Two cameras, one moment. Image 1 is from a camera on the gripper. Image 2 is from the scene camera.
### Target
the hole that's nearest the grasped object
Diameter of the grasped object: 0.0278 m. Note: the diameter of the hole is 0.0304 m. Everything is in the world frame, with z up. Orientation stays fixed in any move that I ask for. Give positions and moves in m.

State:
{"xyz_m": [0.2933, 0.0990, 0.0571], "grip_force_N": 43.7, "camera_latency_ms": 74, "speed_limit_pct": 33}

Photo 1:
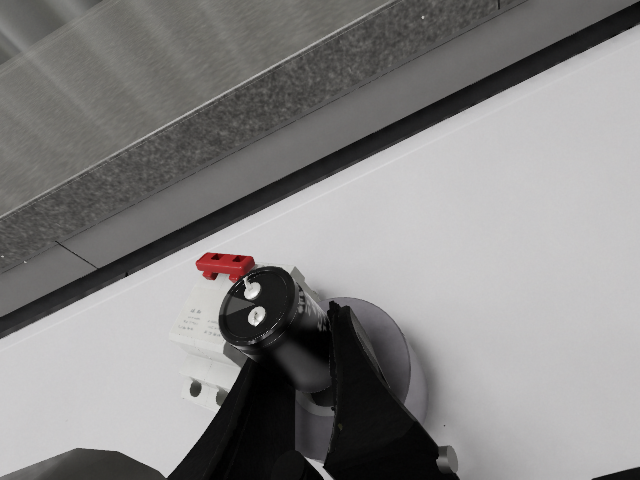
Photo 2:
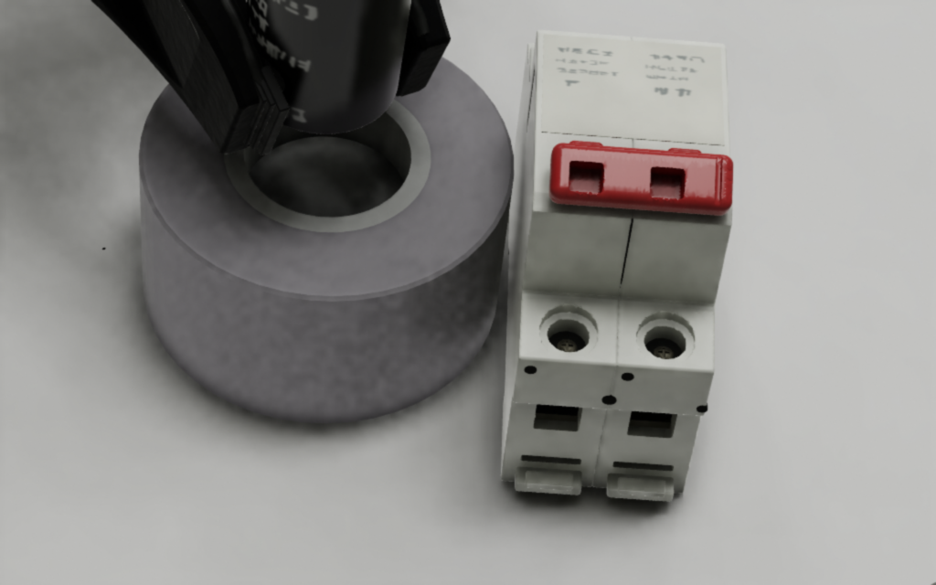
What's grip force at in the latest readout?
43.7 N
